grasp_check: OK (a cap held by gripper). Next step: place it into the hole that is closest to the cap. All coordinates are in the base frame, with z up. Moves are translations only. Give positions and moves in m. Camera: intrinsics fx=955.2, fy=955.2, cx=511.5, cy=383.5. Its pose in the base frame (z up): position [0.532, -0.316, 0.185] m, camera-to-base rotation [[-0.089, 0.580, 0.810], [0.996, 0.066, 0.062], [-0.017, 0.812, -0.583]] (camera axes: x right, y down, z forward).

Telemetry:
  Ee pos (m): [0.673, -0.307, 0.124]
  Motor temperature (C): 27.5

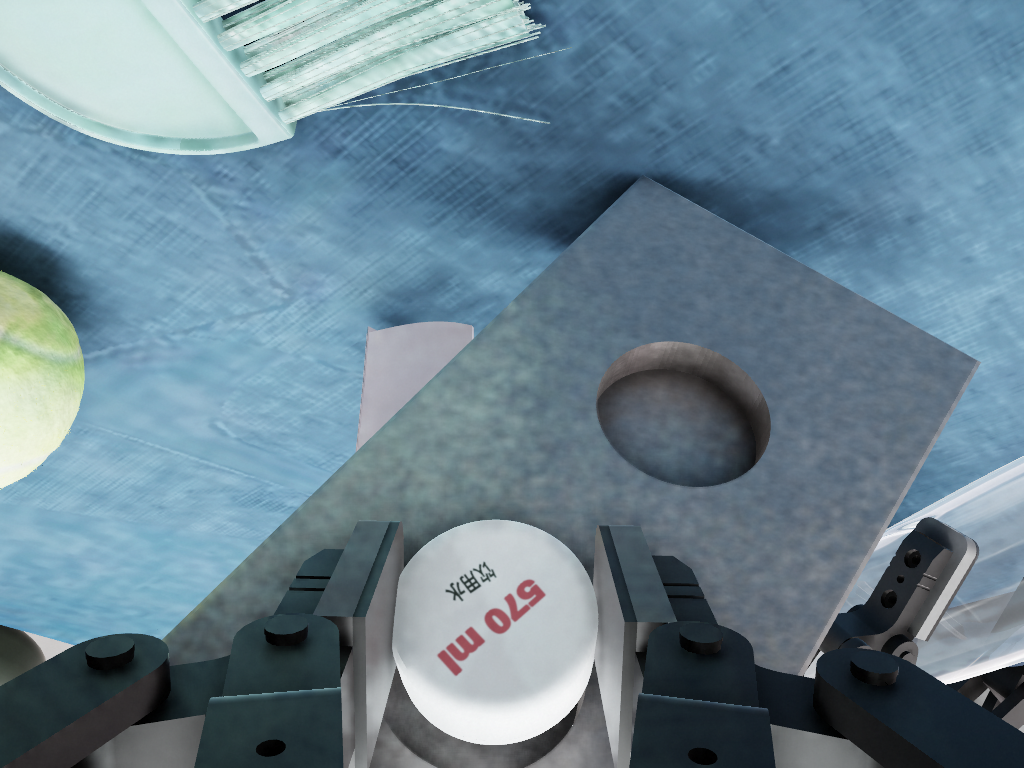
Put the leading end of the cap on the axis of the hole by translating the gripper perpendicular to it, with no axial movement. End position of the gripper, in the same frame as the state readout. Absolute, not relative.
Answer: [0.673, -0.309, 0.125]
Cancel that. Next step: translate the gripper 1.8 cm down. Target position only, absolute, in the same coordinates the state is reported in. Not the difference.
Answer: [0.673, -0.307, 0.106]
